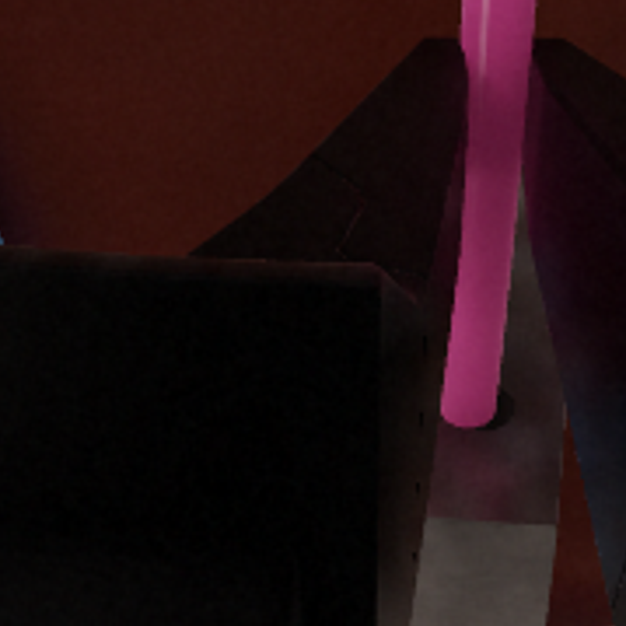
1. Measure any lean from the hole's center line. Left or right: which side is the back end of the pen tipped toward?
Right
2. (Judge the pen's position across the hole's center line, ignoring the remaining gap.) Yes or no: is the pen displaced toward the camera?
Yes
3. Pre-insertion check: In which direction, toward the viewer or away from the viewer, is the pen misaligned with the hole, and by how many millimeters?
Toward the viewer, 2 mm
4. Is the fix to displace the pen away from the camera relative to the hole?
Yes
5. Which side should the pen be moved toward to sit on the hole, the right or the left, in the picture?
right
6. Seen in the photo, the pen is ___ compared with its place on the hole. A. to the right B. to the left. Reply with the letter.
B
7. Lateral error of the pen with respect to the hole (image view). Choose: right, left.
Left
